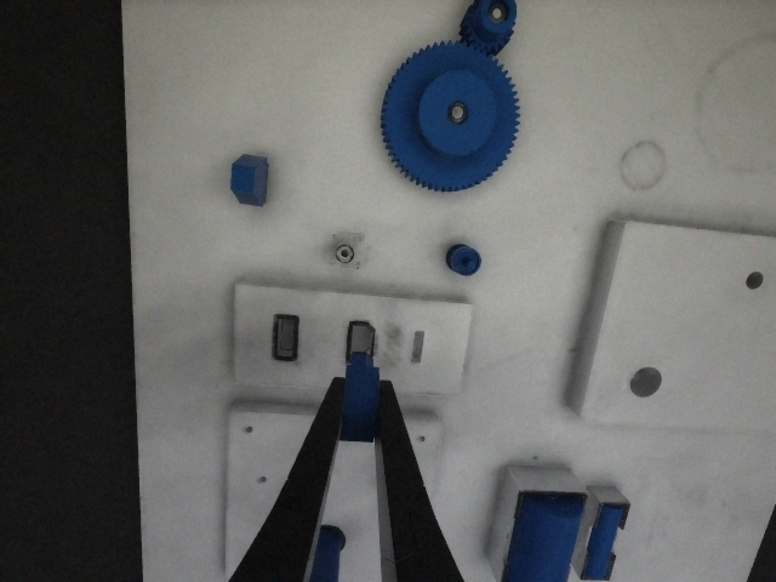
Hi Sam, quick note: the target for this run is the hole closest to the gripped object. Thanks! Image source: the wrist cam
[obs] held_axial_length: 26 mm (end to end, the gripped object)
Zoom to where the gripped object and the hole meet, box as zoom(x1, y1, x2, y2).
zoom(260, 270, 450, 460)
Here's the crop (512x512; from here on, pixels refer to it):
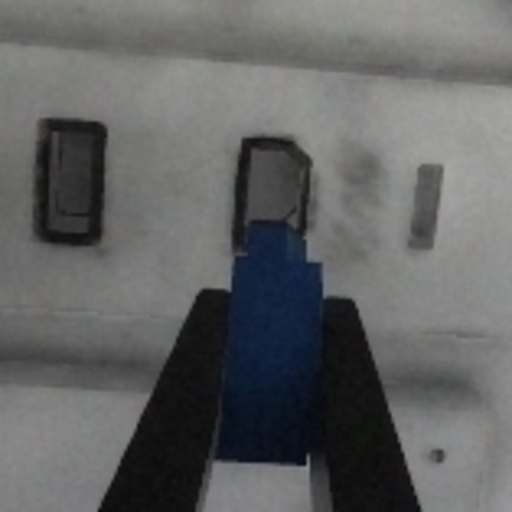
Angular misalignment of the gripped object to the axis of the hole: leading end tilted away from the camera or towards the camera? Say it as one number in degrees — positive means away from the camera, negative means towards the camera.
-15
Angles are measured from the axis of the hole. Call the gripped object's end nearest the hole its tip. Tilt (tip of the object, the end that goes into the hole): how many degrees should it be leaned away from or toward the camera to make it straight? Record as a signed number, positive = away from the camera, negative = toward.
15°
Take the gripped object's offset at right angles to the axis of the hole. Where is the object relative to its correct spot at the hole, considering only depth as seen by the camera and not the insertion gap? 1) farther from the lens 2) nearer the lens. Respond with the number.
2
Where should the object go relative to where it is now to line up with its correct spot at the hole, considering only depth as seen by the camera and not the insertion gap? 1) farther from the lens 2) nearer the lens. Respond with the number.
1
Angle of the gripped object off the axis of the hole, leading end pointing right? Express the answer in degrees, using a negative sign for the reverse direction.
2
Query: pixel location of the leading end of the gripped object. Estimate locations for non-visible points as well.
[274, 268]
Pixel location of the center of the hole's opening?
[273, 198]
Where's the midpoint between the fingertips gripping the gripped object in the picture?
[269, 304]
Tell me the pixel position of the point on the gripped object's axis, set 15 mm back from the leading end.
[270, 340]
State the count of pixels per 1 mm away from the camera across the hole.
5.1
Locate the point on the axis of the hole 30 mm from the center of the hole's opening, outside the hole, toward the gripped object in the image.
[273, 266]
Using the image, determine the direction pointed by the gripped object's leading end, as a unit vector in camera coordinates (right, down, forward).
[-0.03, -0.47, 0.88]
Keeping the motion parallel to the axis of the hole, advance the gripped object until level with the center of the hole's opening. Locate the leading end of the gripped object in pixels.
[273, 183]
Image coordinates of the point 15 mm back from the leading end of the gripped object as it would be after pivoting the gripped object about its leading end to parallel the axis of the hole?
[274, 315]
